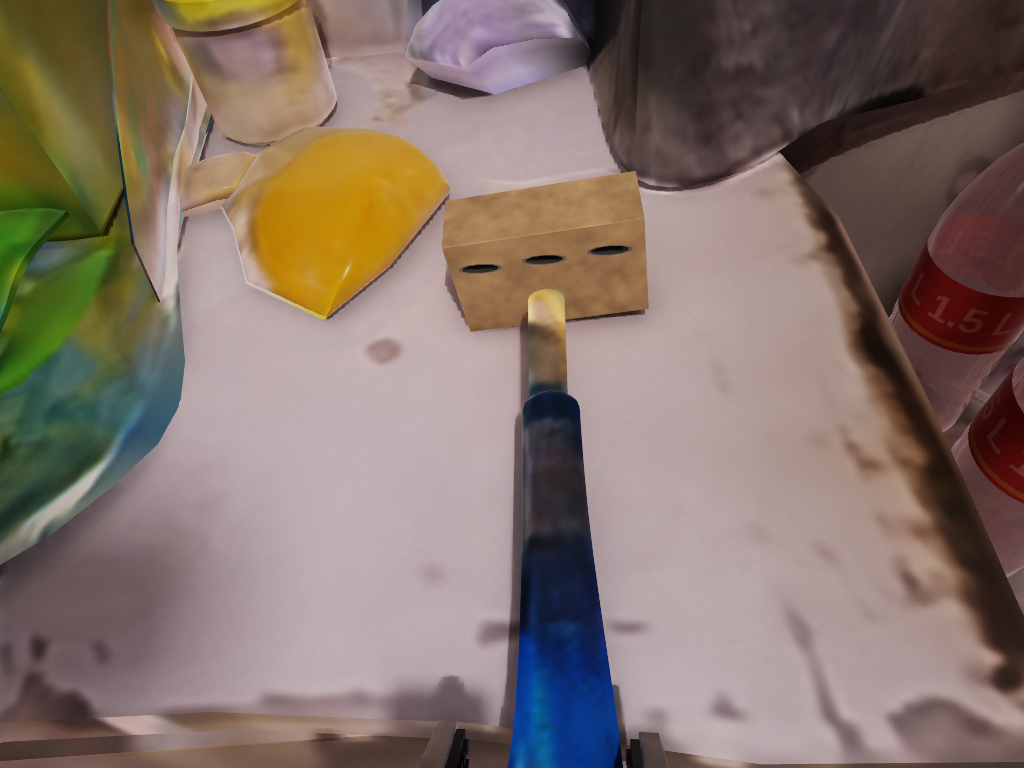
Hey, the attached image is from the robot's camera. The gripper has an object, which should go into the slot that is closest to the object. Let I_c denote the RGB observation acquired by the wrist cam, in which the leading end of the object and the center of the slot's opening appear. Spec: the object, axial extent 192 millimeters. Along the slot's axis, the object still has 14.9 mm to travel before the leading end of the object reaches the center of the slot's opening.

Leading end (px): x=545, y=289
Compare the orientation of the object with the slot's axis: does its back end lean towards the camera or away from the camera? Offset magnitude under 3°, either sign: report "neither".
neither
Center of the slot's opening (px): x=544, y=259
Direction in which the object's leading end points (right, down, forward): [0.01, -0.80, 0.60]
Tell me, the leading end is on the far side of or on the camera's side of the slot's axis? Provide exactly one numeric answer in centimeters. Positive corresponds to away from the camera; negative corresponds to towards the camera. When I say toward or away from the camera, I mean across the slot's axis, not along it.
0.09
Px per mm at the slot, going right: 2.7
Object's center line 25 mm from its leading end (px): x=547, y=342
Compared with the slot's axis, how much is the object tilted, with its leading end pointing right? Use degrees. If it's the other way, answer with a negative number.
1
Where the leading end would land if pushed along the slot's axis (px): x=544, y=261
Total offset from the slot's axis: 0.09 cm
